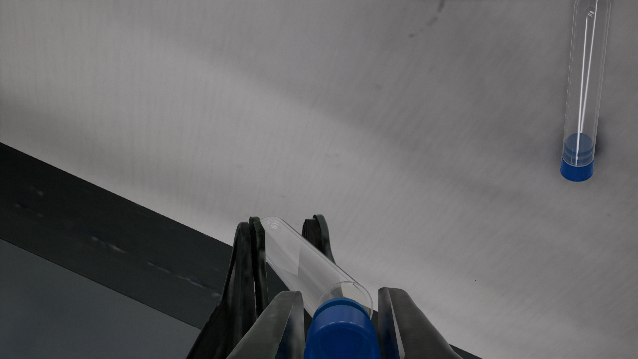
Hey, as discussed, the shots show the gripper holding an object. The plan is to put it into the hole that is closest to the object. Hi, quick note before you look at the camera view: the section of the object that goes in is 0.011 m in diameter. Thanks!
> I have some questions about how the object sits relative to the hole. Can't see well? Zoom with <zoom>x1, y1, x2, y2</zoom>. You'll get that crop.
<zoom>240, 169, 430, 359</zoom>
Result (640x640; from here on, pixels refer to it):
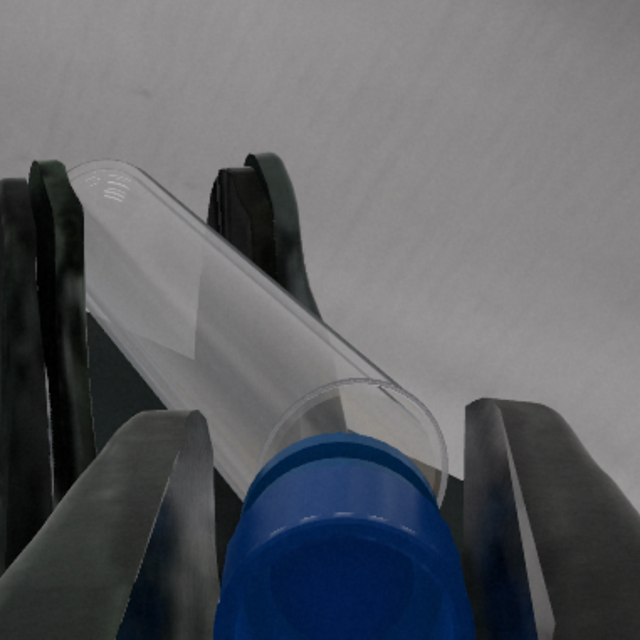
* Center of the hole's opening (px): [353, 477]
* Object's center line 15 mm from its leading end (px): [343, 629]
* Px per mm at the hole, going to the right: 16.1
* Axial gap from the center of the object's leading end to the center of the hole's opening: 10.5 mm
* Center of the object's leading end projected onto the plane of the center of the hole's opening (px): [287, 461]
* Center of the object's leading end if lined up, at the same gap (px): [409, 535]
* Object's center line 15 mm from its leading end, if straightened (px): [428, 614]
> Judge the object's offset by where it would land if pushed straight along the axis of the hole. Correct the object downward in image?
Yes
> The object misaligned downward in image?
No
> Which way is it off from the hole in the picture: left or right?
Left
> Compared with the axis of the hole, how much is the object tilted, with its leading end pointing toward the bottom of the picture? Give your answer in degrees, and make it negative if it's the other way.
-2
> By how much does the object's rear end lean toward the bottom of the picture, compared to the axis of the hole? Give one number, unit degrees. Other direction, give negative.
+2
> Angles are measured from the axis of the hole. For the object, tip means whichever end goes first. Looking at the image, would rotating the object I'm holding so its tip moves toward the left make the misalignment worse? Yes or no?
No
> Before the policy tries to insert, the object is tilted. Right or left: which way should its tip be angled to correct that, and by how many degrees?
Left, 16 degrees
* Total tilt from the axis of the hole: 17°
